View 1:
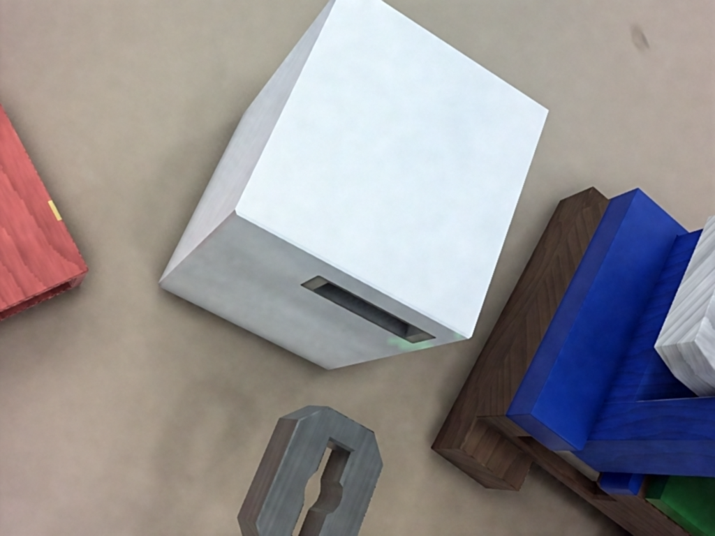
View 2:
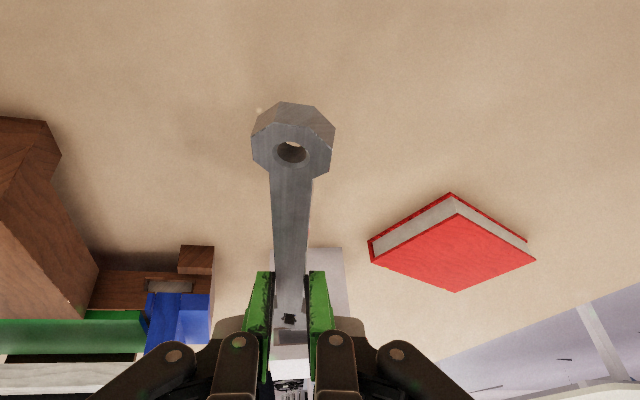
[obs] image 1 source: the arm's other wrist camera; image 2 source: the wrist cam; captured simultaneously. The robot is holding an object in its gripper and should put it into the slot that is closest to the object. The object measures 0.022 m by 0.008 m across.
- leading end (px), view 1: [341, 418]
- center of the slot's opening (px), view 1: [367, 311]
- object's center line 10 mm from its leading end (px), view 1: [322, 465]
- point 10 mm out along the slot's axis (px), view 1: [350, 355]
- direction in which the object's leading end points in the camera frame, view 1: [0.36, -0.86, 0.37]
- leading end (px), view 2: [290, 321]
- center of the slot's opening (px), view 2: [296, 335]
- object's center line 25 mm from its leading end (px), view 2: [290, 306]
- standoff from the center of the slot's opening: 22.0 mm
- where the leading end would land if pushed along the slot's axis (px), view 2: [290, 333]
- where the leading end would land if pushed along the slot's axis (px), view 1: [379, 320]

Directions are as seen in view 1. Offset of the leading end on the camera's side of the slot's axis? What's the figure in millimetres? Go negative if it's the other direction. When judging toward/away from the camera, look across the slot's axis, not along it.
-2.9

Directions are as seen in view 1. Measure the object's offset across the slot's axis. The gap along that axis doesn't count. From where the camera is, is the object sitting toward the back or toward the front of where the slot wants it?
back

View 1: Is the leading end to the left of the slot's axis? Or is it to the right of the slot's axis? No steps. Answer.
right

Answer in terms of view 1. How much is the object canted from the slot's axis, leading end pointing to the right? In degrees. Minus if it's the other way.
0.3

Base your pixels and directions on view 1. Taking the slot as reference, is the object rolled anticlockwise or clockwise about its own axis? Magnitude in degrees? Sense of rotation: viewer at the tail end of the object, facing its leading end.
11.8° clockwise

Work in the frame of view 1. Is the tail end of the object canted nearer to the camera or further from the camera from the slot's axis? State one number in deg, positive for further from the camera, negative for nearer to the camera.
-1.2

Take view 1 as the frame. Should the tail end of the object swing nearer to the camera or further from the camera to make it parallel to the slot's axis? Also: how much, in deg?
1.2° further
